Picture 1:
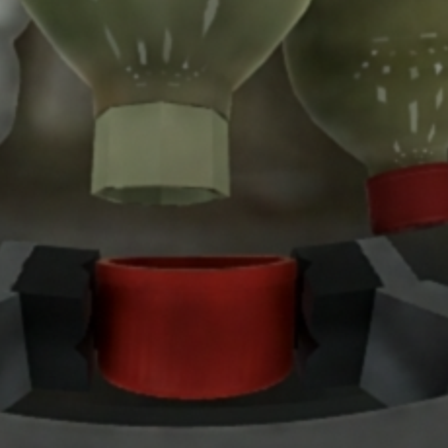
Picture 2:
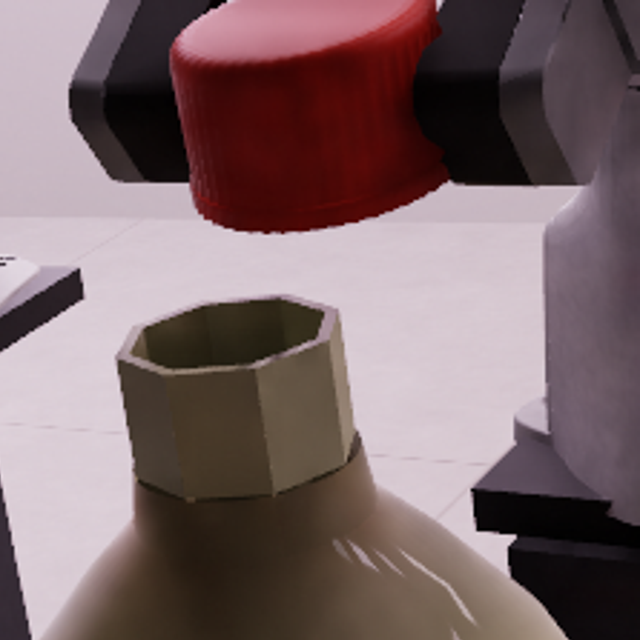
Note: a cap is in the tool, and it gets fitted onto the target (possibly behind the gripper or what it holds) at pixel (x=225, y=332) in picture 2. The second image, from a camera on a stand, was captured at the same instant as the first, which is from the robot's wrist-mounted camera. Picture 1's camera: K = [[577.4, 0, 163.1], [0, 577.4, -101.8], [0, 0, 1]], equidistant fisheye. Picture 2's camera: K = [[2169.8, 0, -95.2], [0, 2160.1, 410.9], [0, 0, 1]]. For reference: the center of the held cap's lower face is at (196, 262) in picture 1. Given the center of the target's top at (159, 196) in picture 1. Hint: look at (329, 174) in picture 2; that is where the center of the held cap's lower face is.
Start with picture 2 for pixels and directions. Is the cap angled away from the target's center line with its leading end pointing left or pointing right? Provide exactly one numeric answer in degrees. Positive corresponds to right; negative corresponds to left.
3.5
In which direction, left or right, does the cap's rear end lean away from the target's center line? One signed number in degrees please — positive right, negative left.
-3.5
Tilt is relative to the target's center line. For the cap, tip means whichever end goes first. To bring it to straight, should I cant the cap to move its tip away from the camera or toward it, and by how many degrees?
Tip toward the camera, 6.4°
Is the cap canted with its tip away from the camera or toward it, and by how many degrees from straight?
Tip away from the camera, 6.4°
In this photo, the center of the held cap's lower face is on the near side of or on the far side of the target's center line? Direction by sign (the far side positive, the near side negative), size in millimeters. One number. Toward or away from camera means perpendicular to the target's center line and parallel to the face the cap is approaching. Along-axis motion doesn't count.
10.1
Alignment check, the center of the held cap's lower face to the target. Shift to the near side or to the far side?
Near side
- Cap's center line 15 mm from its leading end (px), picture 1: (195, 352)
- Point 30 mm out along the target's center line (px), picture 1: (155, 353)
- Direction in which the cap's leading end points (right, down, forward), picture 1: [0.01, -0.85, 0.53]
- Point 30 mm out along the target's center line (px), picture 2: (185, 70)
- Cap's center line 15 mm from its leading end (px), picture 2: (304, 50)
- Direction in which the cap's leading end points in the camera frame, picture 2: [0.26, 0.87, 0.43]
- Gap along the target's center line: 13.4 mm
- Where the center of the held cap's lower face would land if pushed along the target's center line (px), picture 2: (344, 286)
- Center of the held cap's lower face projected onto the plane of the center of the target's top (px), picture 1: (196, 181)
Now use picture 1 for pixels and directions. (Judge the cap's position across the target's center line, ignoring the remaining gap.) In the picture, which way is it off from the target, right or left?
right
